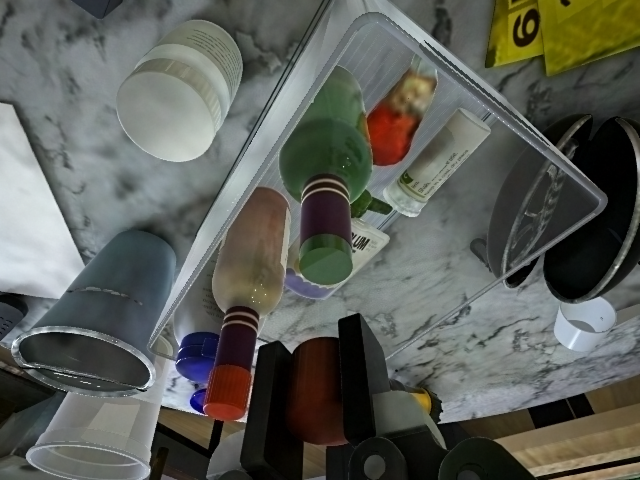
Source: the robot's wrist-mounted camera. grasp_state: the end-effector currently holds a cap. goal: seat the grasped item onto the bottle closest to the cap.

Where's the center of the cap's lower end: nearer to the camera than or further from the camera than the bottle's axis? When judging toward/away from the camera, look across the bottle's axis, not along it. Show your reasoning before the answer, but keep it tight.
Leading end at x=327, y=361, bottle at x=325, y=267
Gap along the axis ≈ 34.9 mm
Pushed straight on, it lands at x=326, y=281
Its miss has a component of 14.1 px further from the camera
Scale that way ≈ 1.77 px/mm
Offset = 14.1 / 1.77 = 8.0 mm
Answer: further
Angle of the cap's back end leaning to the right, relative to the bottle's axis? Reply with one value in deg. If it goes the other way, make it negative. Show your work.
Leading end at x=327, y=361
20 mm back along its center line: x=326, y=419
If it were straight, that would be at x=327, y=424
The difference has a component of 0.8 px to the left
At about 3.52 px/mm, that's 0.8 / 3.52 = 0.2 mm
Its back end leans asin(0.2 / 20) = 1° that way, so its leading end points to the right
Answer: -1
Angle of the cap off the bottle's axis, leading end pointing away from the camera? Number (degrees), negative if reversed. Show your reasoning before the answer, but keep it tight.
Leading end at x=327, y=361
20 mm back along its center line: x=326, y=419
If it were straight, that would be at x=327, y=424
The difference has a component of 4.2 px nearer to the camera
At about 1.51 px/mm, that's 4.2 / 1.51 = 2.8 mm
Its back end leans asin(2.8 / 20) = 8° that way, so its leading end points further from the camera
Answer: 8
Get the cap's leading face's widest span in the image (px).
73 px
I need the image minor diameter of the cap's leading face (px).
48 px
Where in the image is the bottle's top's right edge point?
x=353, y=267
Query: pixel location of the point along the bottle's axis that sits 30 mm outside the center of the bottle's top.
x=326, y=334
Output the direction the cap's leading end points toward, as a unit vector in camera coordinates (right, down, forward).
[0.02, -0.55, 0.83]
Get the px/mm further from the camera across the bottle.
1.8
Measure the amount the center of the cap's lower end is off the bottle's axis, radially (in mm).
7.9 mm
